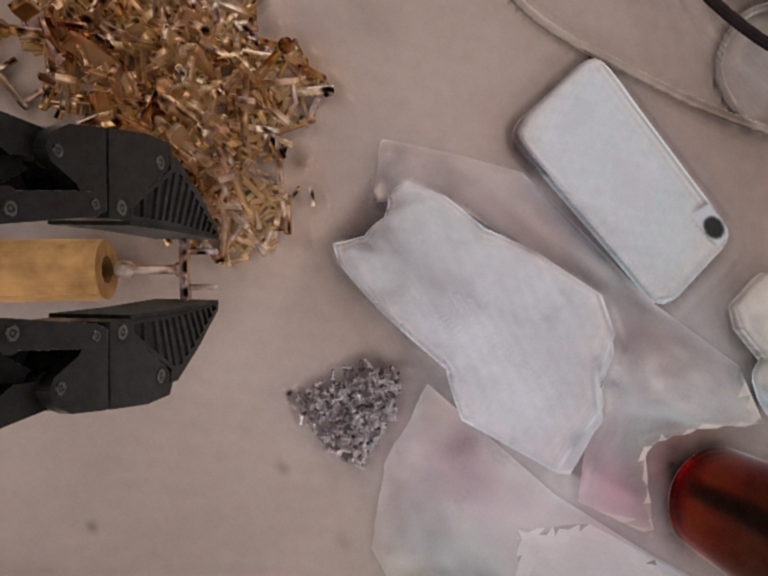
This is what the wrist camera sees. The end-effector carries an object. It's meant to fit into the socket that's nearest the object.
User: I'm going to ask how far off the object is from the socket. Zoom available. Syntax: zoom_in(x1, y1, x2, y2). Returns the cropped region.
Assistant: zoom_in(70, 200, 210, 340)
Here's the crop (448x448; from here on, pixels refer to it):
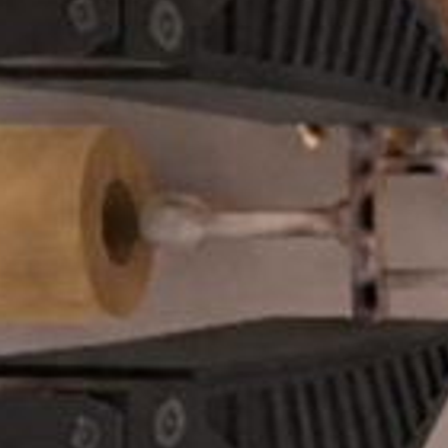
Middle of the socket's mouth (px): [119, 222]
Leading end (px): [146, 223]
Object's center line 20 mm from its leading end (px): [312, 222]
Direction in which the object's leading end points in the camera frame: [-0.99, 0.02, -0.17]
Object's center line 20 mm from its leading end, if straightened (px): [313, 221]
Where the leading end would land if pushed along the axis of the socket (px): [113, 224]
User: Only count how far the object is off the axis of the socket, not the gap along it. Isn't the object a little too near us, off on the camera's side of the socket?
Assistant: Yes
